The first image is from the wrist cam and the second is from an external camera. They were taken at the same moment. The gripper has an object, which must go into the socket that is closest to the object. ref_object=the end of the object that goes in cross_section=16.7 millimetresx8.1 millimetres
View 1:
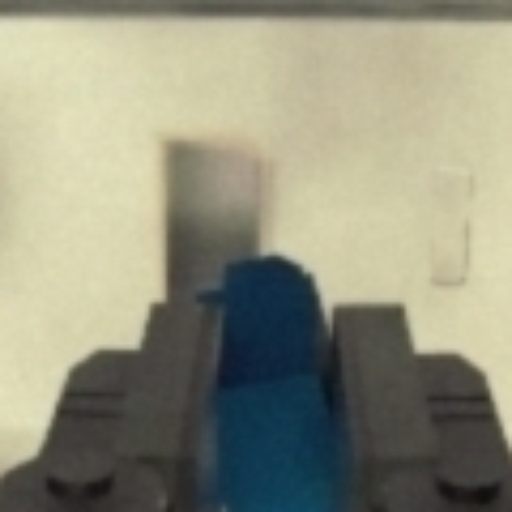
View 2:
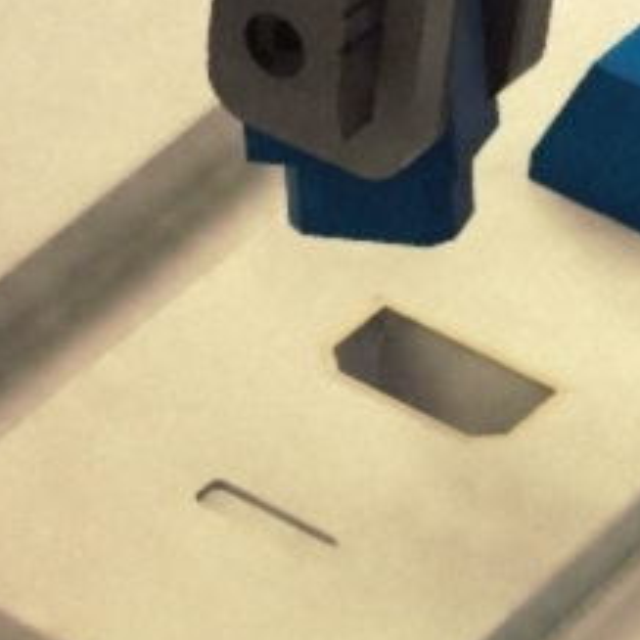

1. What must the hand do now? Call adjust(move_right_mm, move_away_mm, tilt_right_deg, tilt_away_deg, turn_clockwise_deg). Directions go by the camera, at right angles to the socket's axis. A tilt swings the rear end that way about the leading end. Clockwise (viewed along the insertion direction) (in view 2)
adjust(7.4, 3.3, 10, -10, 14)
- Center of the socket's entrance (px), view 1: (213, 223)
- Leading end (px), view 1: (279, 321)
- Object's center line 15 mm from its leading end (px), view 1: (278, 405)
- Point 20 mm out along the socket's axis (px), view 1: (218, 278)
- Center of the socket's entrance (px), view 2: (438, 375)
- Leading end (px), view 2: (378, 222)
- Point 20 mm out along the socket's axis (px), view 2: (459, 211)
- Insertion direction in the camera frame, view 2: [-0.12, 0.75, 0.65]
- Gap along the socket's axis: 20 mm
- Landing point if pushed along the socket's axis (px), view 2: (359, 387)
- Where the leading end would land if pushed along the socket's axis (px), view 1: (268, 263)
